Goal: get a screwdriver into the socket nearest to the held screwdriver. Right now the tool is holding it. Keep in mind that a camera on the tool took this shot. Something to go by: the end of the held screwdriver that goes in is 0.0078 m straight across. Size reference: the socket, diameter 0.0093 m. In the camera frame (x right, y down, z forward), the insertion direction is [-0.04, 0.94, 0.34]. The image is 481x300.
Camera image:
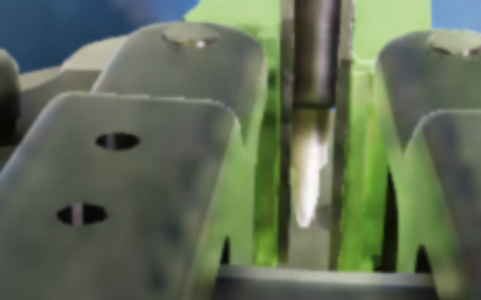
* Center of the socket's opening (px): [353, 218]
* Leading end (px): [303, 225]
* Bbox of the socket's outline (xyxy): [312, 201, 394, 236]
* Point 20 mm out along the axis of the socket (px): [364, 53]
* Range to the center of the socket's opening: 14.8 cm
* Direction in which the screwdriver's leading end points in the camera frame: [-0.04, 0.97, 0.22]
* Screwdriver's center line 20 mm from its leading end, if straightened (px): [312, 54]
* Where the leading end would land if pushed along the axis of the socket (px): [303, 234]

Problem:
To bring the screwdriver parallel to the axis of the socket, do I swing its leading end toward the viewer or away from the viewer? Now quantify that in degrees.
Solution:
Away, 7°

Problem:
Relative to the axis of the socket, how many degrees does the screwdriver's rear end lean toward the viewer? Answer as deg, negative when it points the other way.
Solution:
-7

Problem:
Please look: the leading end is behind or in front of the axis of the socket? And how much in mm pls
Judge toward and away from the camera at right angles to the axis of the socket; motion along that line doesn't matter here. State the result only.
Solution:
In front, 5.2 mm

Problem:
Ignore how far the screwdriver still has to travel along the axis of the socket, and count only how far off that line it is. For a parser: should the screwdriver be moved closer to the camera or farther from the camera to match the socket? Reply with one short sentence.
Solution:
It should be moved farther from the camera.
